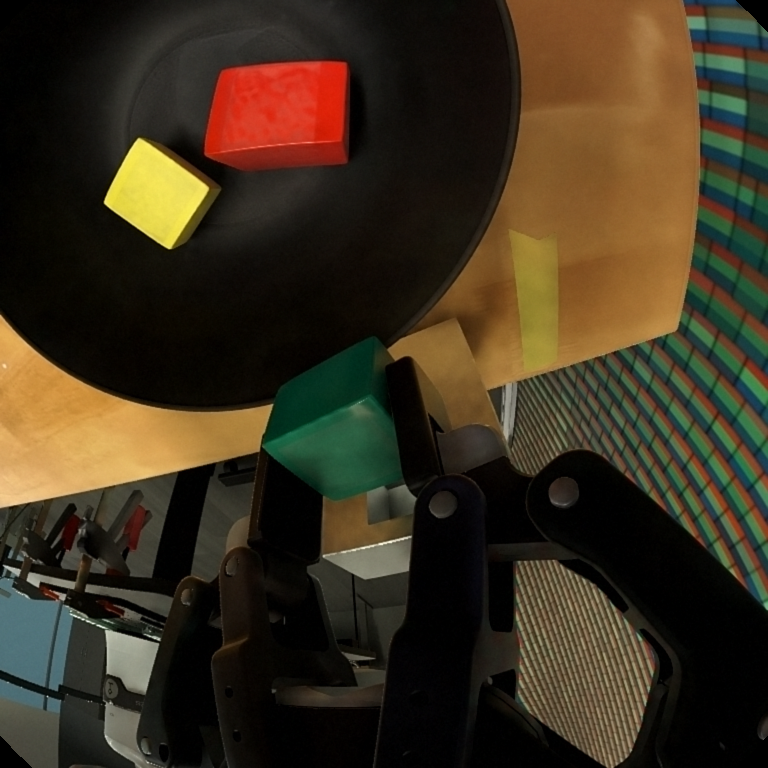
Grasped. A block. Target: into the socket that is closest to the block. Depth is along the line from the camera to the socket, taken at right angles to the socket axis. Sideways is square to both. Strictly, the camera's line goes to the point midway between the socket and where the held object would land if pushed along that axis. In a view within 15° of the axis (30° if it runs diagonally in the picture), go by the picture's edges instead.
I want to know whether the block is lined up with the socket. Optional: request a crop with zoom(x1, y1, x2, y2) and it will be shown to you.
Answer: zoom(270, 330, 530, 590)
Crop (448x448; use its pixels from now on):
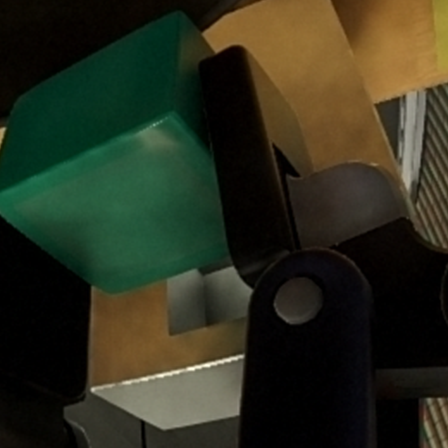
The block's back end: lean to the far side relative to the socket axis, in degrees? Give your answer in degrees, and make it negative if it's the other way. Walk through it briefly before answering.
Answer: If it were straight, the block would be seen about 41° from end-on
It's seen about 47° from end-on
Its back end leans 47 - 41 = 6° to the far side, so its leading end points to the near side
Final answer: 6
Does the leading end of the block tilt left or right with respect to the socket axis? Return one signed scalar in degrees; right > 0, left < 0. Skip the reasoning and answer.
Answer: 4
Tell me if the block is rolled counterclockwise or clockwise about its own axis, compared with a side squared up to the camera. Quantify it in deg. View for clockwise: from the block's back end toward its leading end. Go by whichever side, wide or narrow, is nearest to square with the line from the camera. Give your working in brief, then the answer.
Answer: Across its leading end, its midline runs from [115, 250] to [285, 184]
Square to the camera, that would run from [124, 285] to [266, 153]
So it's rolled about 30° clockwise
Final answer: 30° clockwise
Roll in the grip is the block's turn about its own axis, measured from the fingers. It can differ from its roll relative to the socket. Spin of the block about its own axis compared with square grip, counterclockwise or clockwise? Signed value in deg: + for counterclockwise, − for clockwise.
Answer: -1
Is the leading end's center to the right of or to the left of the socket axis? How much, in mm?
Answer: 3.4 mm left
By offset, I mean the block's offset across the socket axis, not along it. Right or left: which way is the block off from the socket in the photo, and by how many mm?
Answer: Left, 3.4 mm
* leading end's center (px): [195, 220]
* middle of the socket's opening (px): [248, 258]
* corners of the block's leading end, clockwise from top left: [118, 205], [275, 138], [294, 237], [113, 302]
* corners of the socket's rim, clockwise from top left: [163, 234], [323, 181], [350, 285], [168, 336]
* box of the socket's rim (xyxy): [163, 181, 350, 336]
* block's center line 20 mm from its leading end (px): [133, 153]
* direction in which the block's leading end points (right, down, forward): [0.50, 0.66, 0.56]
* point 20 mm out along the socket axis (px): [209, 206]
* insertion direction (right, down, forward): [0.41, 0.65, 0.64]
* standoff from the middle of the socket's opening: 17.1 mm
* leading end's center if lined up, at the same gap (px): [215, 214]
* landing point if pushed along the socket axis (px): [230, 263]
